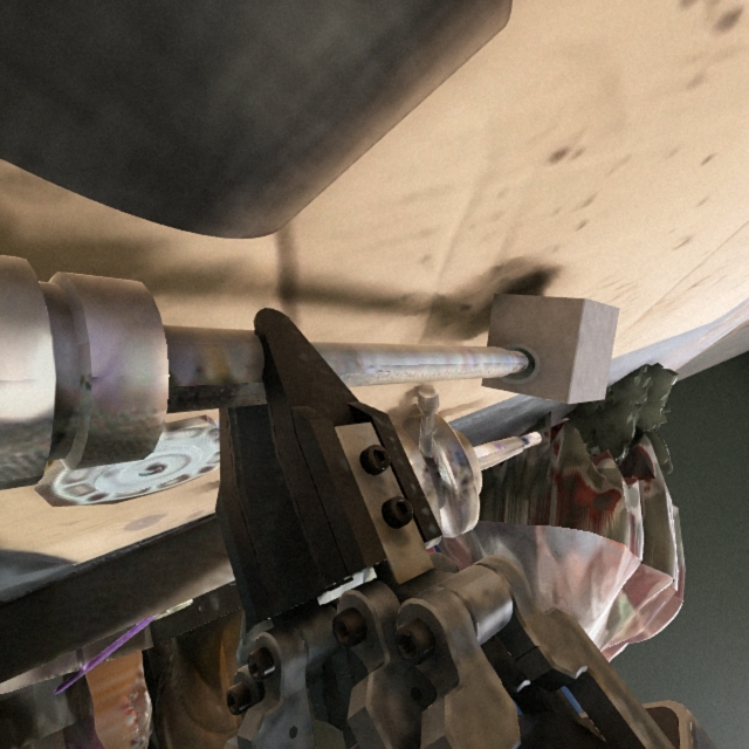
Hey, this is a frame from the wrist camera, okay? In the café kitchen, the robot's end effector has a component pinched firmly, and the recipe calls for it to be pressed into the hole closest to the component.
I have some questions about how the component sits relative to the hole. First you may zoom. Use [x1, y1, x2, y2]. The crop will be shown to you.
[400, 300, 570, 470]
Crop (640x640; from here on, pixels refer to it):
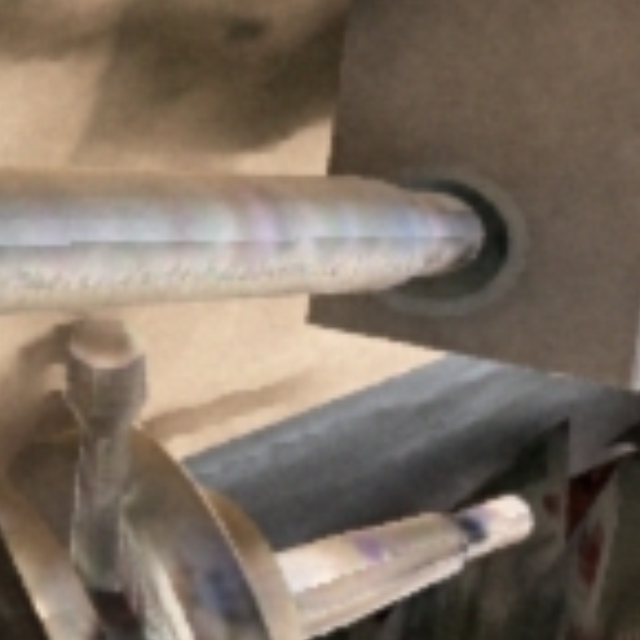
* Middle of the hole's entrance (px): (431, 239)
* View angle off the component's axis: 27°
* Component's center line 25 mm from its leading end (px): (315, 236)
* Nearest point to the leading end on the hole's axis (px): (416, 239)
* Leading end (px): (430, 232)
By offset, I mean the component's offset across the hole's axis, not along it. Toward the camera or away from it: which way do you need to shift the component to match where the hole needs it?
Away
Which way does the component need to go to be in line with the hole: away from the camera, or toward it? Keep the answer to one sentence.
It needs to go away from the camera.
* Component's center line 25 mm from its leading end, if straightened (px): (311, 230)
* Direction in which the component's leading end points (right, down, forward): [0.68, -0.03, 0.74]
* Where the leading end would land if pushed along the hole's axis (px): (445, 233)
